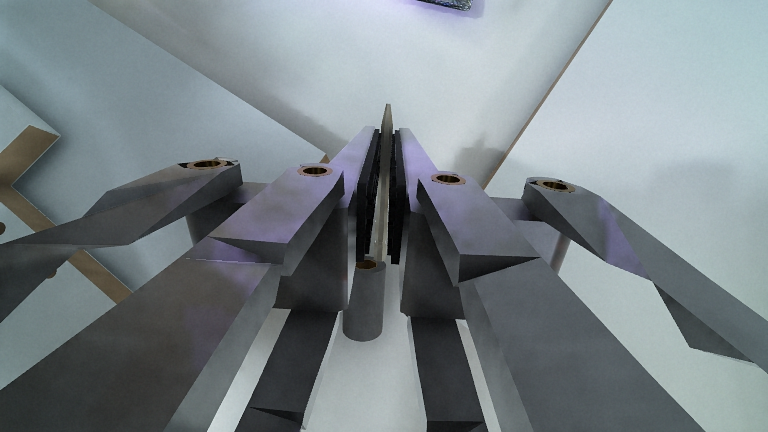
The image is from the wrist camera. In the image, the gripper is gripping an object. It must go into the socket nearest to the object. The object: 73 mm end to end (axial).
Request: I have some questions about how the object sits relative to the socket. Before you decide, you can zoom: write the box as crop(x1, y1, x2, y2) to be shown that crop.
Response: crop(330, 200, 430, 300)
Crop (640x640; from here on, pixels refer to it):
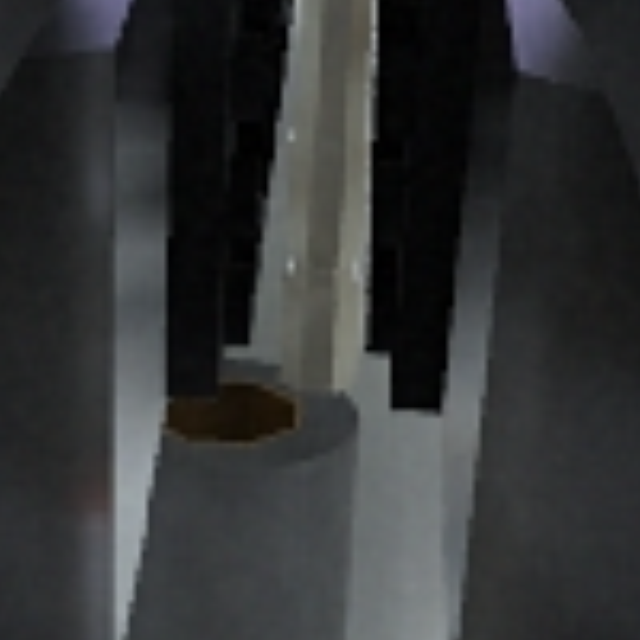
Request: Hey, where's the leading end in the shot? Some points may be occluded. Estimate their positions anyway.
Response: (317, 375)
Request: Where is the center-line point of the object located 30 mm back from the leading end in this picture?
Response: (338, 8)
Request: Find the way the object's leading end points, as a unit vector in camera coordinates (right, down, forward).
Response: [-0.06, 0.95, 0.32]
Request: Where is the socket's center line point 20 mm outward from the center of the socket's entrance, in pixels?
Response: (234, 173)
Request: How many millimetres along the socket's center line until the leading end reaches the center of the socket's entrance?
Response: 4.5 mm
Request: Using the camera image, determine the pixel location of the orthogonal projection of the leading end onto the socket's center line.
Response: (227, 358)
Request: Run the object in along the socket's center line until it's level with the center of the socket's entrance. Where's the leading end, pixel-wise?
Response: (314, 429)
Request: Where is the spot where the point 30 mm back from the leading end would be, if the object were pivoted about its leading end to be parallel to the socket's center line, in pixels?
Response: (337, 2)
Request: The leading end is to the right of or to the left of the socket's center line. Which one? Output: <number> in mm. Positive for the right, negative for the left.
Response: 7.2
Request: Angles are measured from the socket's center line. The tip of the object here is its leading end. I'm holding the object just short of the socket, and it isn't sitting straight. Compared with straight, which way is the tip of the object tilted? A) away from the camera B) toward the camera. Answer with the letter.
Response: A
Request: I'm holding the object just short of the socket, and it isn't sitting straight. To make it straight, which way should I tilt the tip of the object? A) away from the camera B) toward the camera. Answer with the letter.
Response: B
